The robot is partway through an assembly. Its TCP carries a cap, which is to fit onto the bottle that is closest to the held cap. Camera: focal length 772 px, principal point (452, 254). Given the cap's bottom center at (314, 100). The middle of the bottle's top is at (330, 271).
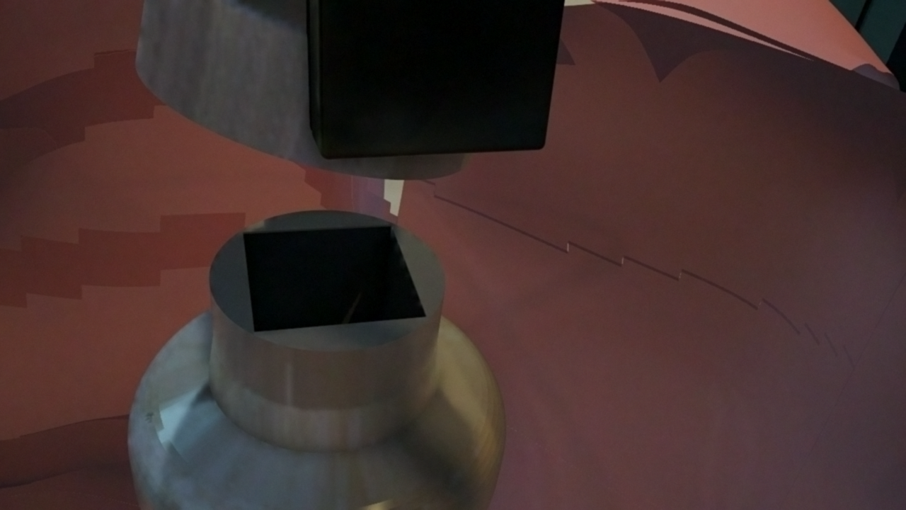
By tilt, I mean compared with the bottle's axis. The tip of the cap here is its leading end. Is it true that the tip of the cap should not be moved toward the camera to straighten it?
Yes
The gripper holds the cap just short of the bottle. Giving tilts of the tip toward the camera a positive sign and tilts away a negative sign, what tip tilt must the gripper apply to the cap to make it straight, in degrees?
-6°
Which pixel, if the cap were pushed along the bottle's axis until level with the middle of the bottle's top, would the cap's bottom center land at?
(311, 262)
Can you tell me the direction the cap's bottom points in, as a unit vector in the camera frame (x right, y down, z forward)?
[-0.32, 0.84, 0.43]
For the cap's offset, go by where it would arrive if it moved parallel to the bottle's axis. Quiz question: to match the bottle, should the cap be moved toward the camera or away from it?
Toward it
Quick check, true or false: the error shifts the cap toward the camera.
False
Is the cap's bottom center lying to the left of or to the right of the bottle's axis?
Left
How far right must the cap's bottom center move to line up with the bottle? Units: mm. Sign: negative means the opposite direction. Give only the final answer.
2
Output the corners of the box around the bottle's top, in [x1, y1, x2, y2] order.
[208, 210, 445, 349]
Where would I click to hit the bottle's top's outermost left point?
(208, 268)
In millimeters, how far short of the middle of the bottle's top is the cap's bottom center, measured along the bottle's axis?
23 mm
